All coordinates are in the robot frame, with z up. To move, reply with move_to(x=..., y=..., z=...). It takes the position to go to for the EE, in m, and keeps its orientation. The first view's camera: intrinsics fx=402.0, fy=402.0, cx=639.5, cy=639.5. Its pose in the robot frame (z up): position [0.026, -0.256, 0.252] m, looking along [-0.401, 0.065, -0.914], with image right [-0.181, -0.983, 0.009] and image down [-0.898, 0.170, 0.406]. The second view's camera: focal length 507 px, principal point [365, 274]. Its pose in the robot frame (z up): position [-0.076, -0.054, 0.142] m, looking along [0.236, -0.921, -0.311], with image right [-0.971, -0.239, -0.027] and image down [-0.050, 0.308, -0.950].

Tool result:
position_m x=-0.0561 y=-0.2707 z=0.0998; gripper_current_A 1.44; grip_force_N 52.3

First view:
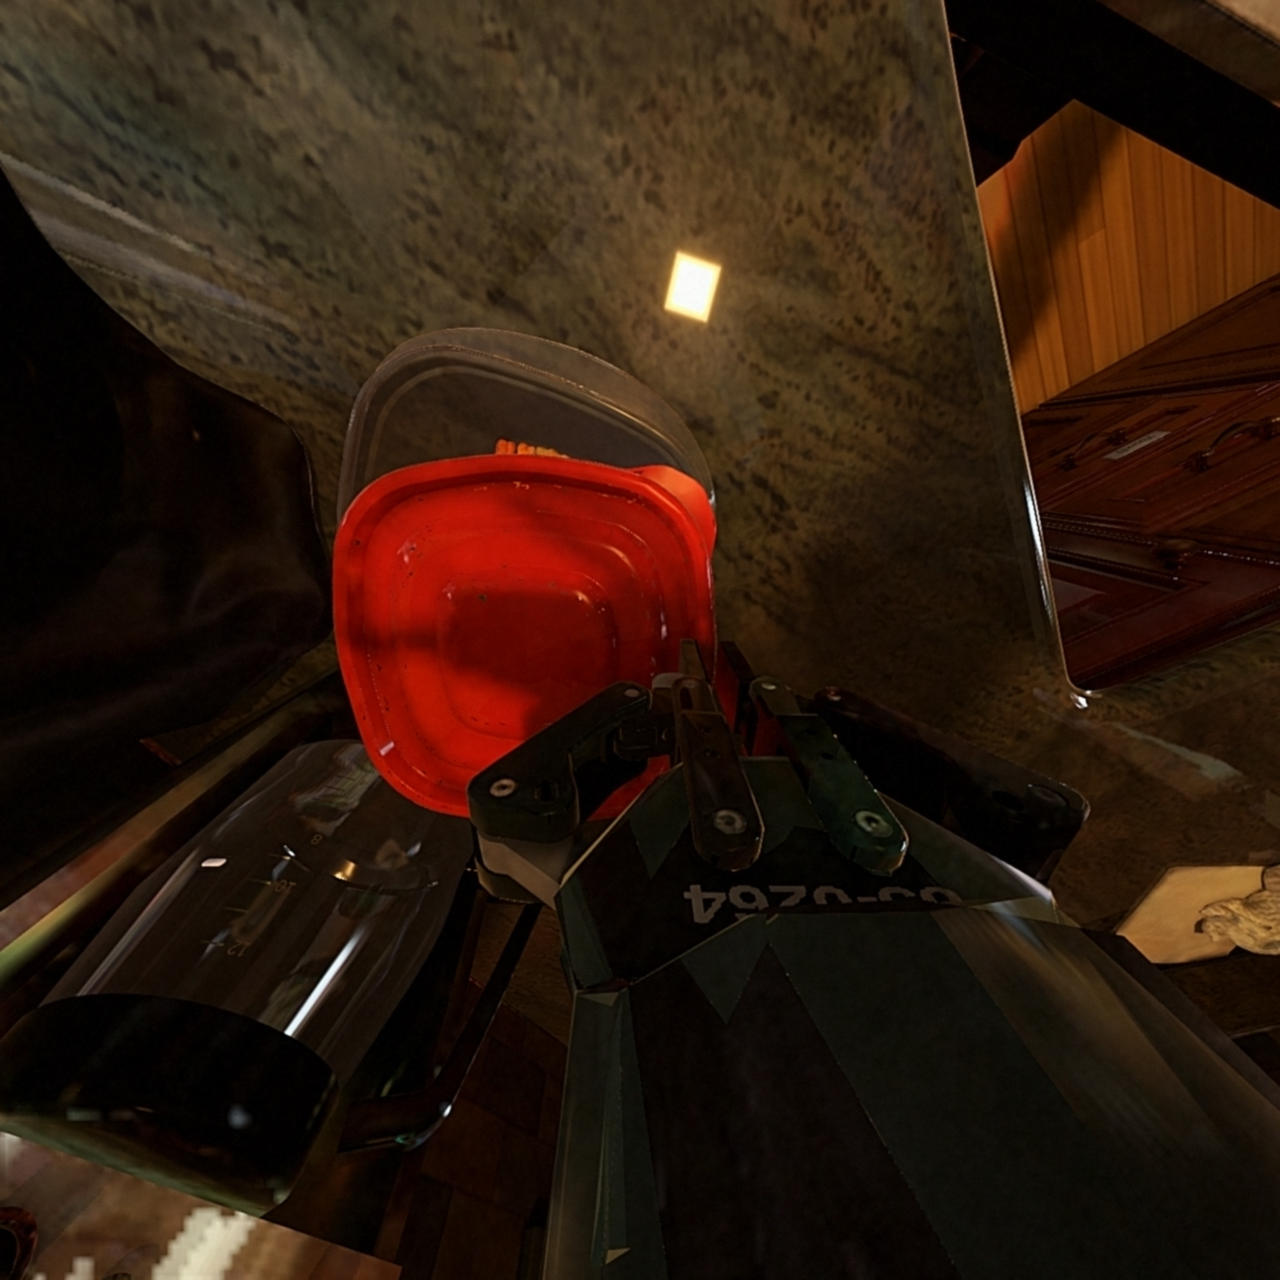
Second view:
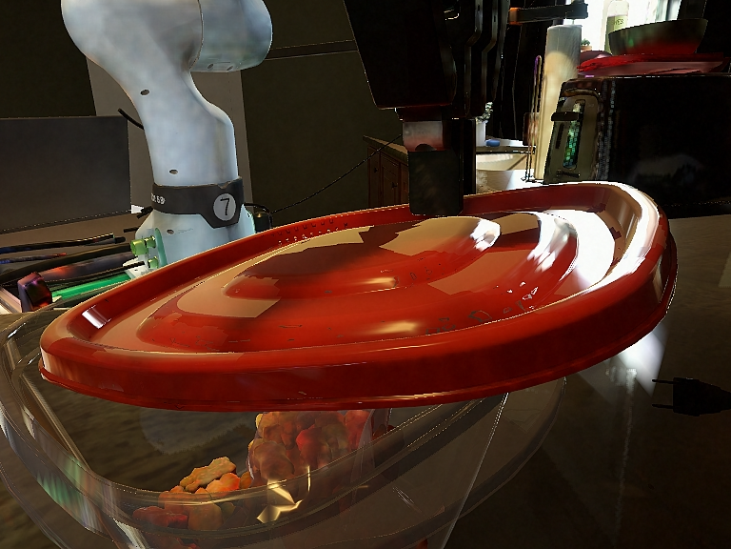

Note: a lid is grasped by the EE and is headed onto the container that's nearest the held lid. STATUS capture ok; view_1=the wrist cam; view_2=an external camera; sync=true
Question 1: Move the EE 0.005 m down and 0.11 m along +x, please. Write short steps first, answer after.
Now at x=-0.0561 y=-0.2707 z=0.0998
Move by x=0.1100 y=0.0000 z=-0.0050
x: -0.0561 + 0.1100 = 0.0539
y: -0.2707 + 0.0000 = -0.2707
z: 0.0998 - 0.0050 = 0.0948
Answer: move_to(x=0.0539, y=-0.2707, z=0.0948)
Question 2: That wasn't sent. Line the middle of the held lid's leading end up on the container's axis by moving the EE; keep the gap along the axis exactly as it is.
move_to(x=-0.0251, y=-0.2675, z=0.0998)
